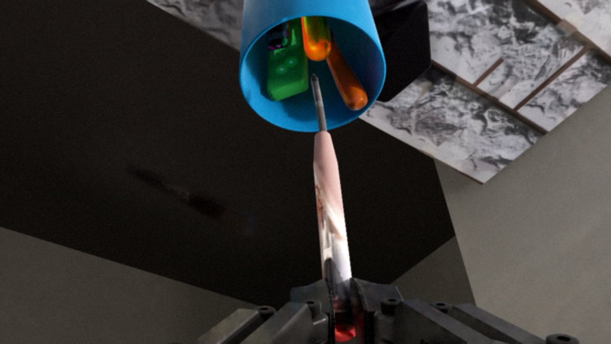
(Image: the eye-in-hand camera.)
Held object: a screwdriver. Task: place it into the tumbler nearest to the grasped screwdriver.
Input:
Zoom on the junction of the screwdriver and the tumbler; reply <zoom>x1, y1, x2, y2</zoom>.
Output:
<zoom>200, 0, 480, 280</zoom>
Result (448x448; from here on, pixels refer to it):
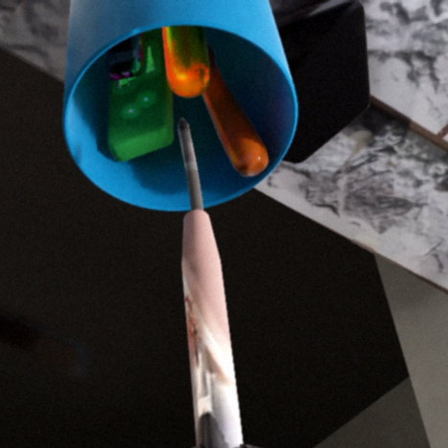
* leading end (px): [182, 119]
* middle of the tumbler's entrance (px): [180, 125]
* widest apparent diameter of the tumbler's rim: 225 px
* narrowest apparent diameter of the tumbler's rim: 180 px
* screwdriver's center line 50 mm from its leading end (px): [191, 213]
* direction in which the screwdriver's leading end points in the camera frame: [-0.05, -0.71, 0.71]
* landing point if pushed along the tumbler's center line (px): [181, 115]
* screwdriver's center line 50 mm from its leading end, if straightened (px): [192, 215]
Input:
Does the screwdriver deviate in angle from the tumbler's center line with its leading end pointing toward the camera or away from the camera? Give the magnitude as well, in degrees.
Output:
away, 1.1 degrees
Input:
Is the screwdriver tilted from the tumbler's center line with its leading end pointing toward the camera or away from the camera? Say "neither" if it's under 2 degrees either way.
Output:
neither
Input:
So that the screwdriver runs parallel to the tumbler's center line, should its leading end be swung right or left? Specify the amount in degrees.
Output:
left, 0.2 degrees
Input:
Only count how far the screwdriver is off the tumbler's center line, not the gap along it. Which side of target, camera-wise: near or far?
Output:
Near.
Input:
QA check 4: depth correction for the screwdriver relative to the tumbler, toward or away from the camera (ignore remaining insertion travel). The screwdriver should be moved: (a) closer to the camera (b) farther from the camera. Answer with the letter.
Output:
b
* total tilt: 1.1 degrees
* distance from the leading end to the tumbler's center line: 4.1 mm
